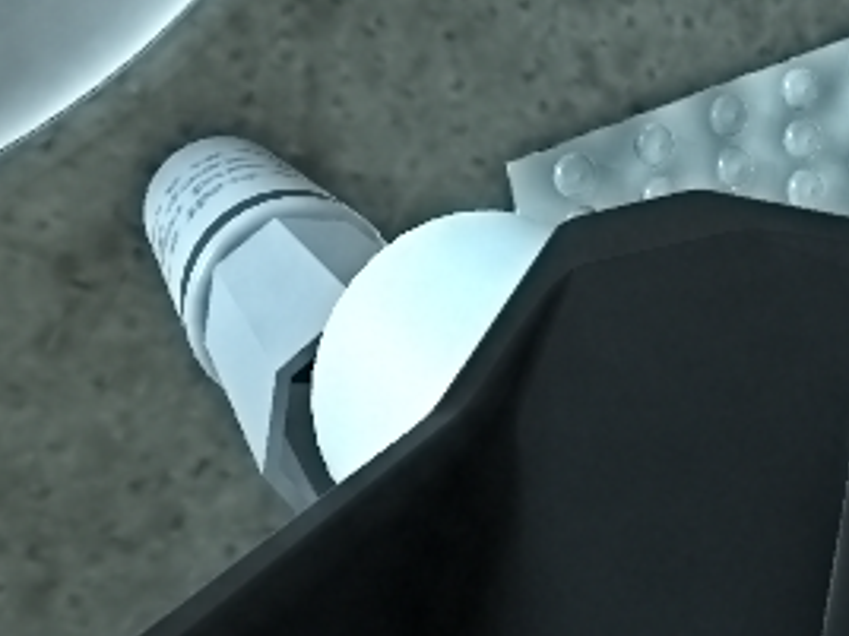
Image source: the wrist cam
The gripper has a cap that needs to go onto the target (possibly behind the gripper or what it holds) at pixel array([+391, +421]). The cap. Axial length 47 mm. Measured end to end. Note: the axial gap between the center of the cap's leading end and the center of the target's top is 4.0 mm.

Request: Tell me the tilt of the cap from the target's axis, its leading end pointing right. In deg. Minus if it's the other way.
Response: -6

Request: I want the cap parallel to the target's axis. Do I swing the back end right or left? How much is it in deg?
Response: Left, 6 degrees

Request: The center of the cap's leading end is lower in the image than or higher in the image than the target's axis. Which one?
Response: Higher

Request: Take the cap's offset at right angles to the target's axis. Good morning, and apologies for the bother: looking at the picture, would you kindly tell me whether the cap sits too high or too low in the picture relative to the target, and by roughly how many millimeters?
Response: Too high, by 6.1 mm

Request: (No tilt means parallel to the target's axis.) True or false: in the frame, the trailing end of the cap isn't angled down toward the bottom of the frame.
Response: False

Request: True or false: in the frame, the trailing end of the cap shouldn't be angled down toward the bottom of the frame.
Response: True

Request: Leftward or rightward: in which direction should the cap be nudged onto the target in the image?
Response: Leftward

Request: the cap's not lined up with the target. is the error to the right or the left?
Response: to the right
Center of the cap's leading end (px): (460, 362)
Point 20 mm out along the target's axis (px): (461, 509)
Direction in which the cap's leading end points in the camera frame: [-0.49, -0.10, 0.86]
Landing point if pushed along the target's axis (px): (446, 350)
